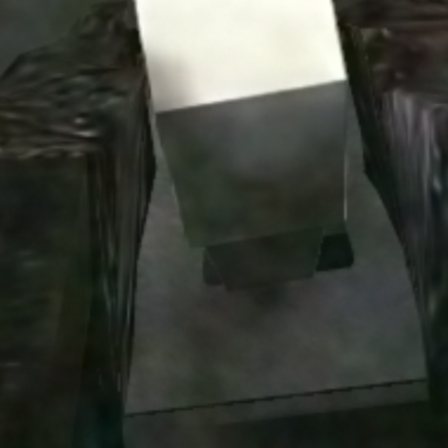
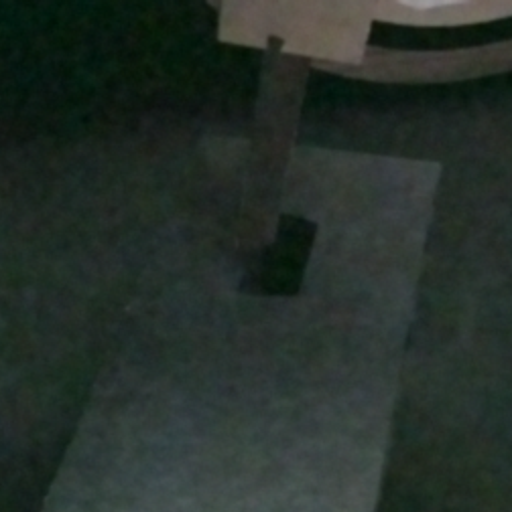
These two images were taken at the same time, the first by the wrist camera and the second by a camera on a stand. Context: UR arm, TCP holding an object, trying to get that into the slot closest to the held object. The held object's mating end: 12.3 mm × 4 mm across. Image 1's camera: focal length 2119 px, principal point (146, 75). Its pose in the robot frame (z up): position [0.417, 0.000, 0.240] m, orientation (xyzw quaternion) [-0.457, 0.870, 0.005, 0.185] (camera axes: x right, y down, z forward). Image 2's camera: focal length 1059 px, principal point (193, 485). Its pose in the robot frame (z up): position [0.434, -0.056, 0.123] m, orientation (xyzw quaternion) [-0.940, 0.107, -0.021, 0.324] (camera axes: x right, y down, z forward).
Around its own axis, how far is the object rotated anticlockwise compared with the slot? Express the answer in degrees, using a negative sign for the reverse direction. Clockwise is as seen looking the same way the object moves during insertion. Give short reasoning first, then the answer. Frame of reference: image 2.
Across its leading end, its midline runs from (240, 219) to (275, 225)
Matched to the slot, that would run from (241, 218) to (275, 227)
So it's rolled about 5° anticlockwise
Answer: 5

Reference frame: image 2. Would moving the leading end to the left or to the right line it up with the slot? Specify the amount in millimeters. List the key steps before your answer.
Leading end at (258, 222), slot at (279, 254)
Gap along the axis ≈ 4.1 mm
Pushed straight in, it lands at (257, 251)
Its miss has a component of 22.1 px to the left
Scale that way ≈ 8.69 px/mm
Offset = 22.1 / 8.69 = 2.5 mm
Answer: Right, 2.5 mm

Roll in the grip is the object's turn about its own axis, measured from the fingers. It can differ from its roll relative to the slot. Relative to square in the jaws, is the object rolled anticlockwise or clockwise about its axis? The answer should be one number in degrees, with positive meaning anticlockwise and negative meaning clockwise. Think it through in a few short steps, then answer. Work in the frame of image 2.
Across its leading end, its midline runs from (240, 219) to (275, 225)
Square in the fingers, that would run from (241, 218) to (275, 227)
So it's rolled about 6° anticlockwise
Answer: 6

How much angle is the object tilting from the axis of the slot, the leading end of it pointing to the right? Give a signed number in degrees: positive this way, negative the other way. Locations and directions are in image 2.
-5

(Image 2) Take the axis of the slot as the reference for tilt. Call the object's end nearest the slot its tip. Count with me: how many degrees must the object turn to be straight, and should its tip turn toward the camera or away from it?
16 degrees, toward the camera.

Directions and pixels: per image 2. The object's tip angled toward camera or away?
away

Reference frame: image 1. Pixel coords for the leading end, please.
(267, 265)

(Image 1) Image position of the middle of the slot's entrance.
(274, 242)

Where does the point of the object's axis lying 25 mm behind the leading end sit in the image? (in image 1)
(257, 190)

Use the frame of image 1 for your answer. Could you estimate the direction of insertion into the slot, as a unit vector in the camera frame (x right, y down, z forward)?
[0.33, 0.16, 0.93]

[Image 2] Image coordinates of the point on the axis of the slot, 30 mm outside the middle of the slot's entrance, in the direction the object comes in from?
(291, 0)

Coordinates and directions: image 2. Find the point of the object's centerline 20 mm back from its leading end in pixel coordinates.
(280, 97)

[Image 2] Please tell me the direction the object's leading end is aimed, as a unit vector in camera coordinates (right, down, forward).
[-0.05, 0.36, 0.93]

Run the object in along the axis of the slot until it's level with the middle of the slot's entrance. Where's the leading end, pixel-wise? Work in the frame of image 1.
(279, 268)
